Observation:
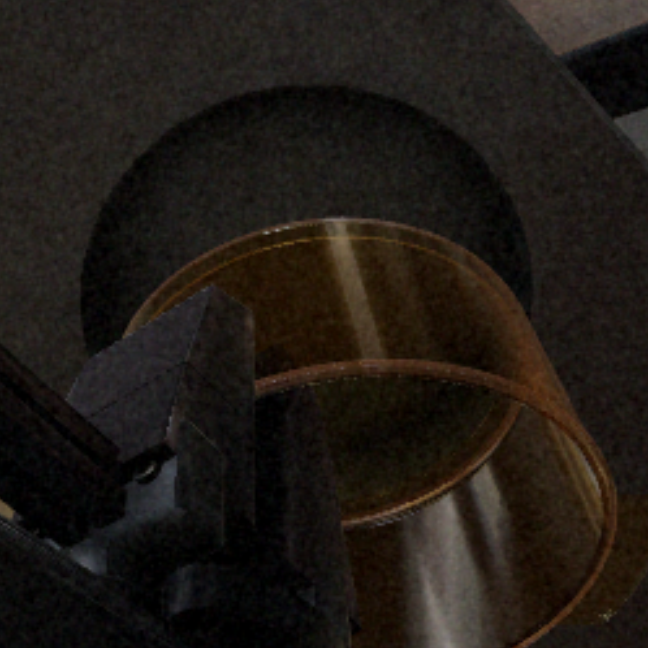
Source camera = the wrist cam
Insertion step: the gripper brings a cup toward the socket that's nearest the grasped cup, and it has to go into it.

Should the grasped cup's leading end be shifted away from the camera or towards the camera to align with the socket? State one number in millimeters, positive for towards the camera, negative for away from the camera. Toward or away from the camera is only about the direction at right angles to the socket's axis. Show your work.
Leading end at [320, 387], socket at [305, 309]
Gap along the axis ≈ 13.0 mm
Pushed straight in, it lands at [315, 358]
Its miss has a component of 49.1 px away from the camera
Scale that way ≈ 4.72 px/mm
Offset = 49.1 / 4.72 = 10.4 mm
Final answer: +10.4
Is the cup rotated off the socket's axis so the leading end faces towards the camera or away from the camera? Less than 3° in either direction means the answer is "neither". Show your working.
If it were straight, the cup would be seen about 27° from end-on
It's seen about 44° from end-on
Its rear end leans 44 - 27 = 17° away from the camera, so its leading end points towards the camera
Final answer: towards
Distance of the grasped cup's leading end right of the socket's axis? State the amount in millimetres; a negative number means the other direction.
+0.7
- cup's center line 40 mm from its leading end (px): [350, 559]
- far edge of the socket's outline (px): [332, 500]
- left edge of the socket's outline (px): [84, 342]
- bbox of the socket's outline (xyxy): [80, 84, 532, 502]
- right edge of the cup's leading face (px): [530, 354]
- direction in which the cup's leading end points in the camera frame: [-0.05, -0.66, 0.75]
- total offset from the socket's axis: 10.4 mm
